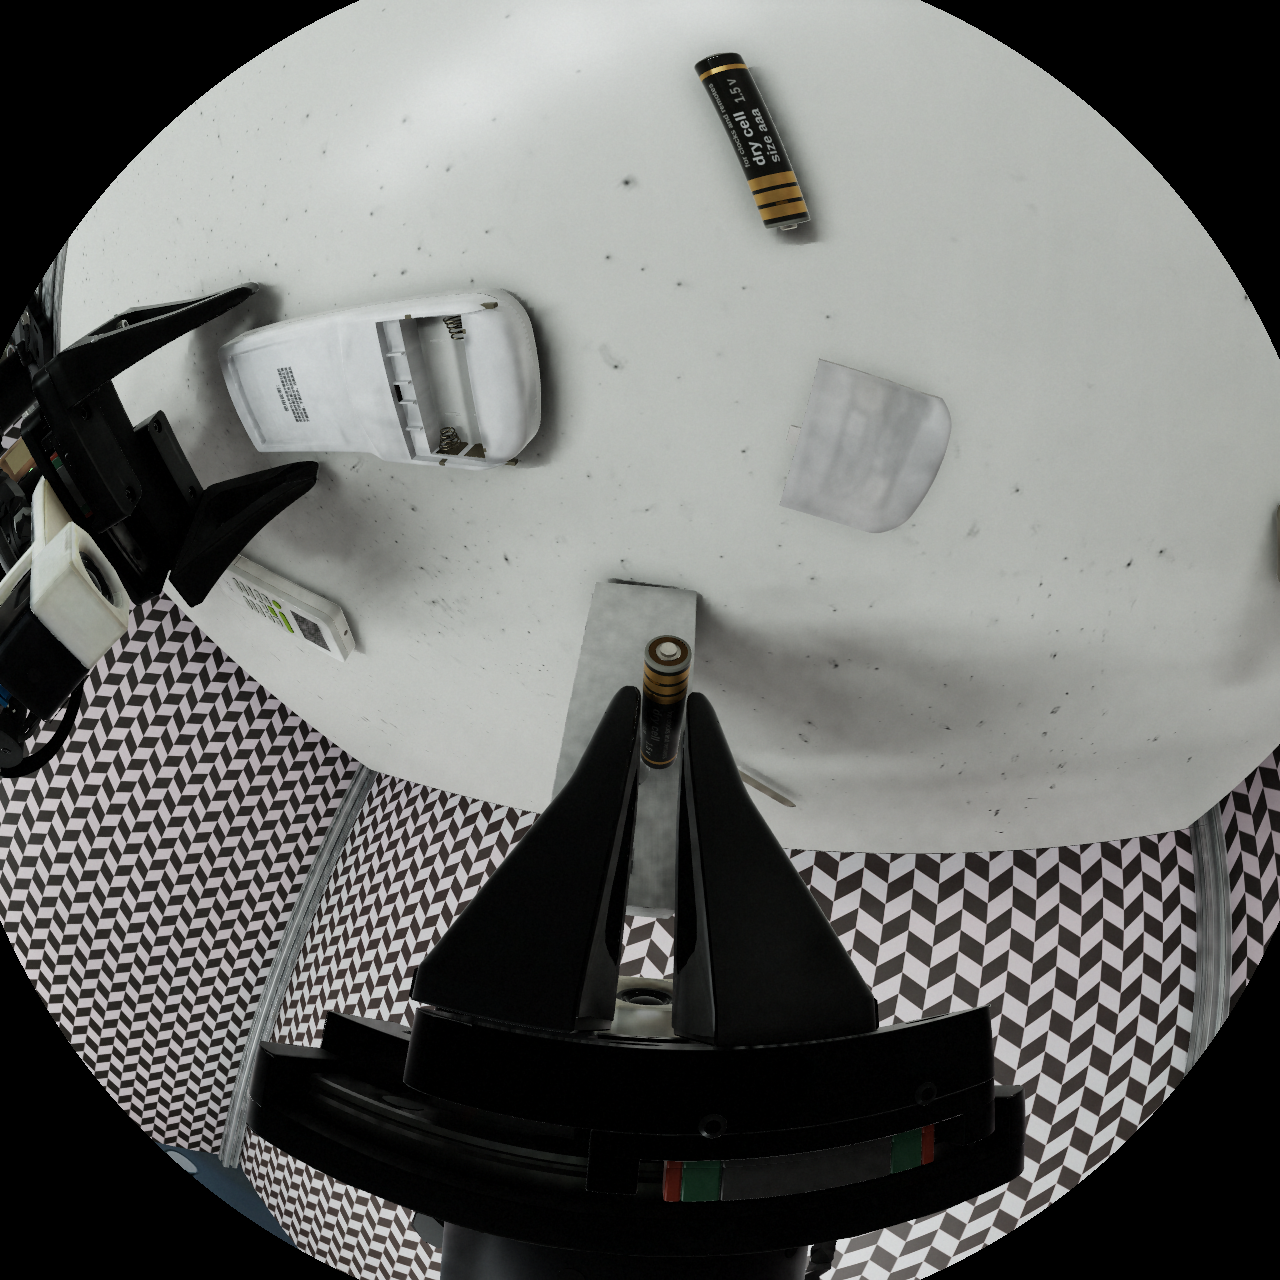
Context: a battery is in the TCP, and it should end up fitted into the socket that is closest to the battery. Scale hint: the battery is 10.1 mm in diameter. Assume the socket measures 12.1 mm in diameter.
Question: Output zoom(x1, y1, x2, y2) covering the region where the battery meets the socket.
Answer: zoom(570, 630, 740, 800)
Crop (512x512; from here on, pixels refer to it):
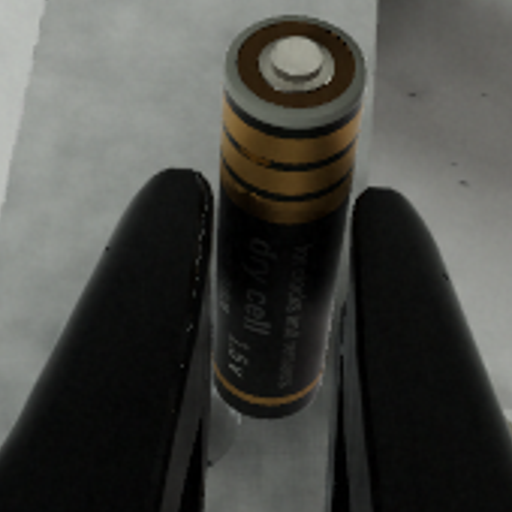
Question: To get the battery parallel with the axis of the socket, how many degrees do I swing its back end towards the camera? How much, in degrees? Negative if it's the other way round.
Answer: 8
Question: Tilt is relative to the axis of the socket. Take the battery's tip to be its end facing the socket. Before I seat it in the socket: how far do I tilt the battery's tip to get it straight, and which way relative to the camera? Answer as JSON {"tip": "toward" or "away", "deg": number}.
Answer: {"tip": "away", "deg": 8}
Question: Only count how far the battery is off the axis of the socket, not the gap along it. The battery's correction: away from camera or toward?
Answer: Toward the camera.
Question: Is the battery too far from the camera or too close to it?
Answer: Too far from the camera, by 2.2 mm.
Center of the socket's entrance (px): (175, 416)
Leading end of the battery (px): (266, 378)
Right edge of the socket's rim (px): (239, 420)
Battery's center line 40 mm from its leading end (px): (294, 88)
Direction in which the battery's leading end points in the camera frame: [-0.02, 0.70, 0.71]
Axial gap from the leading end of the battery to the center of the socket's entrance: 5.5 mm
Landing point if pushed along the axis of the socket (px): (263, 401)
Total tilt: 8°
